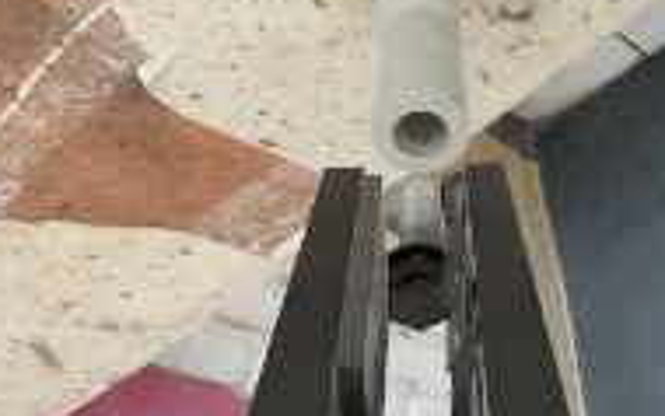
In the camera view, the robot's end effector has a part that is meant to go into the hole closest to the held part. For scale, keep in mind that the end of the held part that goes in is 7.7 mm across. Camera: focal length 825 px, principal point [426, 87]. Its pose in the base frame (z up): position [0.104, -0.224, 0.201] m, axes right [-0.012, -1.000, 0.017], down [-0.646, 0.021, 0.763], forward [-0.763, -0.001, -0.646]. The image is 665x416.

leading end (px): [420, 194]
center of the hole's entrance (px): [421, 134]
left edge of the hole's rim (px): [392, 135]
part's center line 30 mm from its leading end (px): [419, 279]
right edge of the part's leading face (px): [438, 193]
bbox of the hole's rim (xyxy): [392, 110, 449, 157]
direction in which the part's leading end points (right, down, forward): [0.00, -0.38, 0.93]
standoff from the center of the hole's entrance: 25 mm
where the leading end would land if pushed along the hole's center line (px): [419, 124]

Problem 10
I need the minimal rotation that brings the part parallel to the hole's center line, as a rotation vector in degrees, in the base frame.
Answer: [0, -10, 0]

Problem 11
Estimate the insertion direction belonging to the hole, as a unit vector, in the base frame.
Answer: [-0.29, 0.00, -0.96]

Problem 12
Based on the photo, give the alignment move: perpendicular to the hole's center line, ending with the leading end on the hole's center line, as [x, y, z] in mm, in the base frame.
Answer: [-2.8, -0.3, 0.9]

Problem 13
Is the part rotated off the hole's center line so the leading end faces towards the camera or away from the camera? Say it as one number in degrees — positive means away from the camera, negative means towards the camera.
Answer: 10

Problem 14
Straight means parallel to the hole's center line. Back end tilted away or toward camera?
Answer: toward

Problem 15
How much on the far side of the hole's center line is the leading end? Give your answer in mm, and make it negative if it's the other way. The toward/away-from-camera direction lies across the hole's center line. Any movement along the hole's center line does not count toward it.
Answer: -3
